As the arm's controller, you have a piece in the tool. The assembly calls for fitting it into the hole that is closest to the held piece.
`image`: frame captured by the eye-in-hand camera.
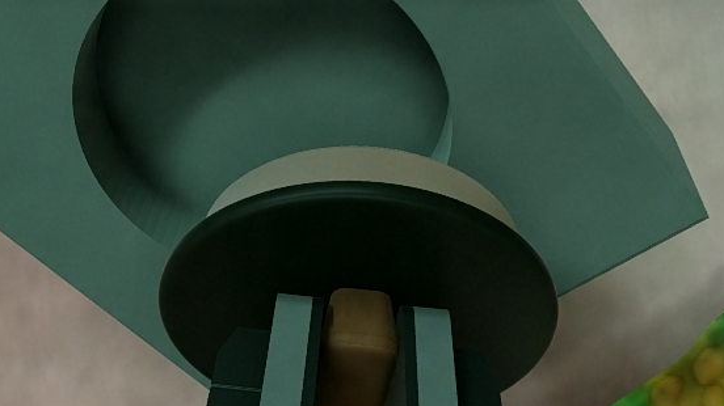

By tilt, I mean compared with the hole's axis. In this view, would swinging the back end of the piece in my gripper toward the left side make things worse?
No

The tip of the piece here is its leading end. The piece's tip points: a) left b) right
a

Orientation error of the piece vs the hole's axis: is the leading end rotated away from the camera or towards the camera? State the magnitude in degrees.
Towards, 12°
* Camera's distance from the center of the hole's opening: 15.6 cm
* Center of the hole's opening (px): (261, 134)
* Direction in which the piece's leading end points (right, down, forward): [0.06, -0.79, 0.61]
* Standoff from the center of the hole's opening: 20 mm
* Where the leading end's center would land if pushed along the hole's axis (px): (364, 189)
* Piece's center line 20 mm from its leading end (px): (353, 364)
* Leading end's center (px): (359, 259)
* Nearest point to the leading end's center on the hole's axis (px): (244, 201)

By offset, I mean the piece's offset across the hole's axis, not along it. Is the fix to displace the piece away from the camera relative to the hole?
No
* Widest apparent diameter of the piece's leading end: 320 px
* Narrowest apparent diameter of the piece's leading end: 203 px
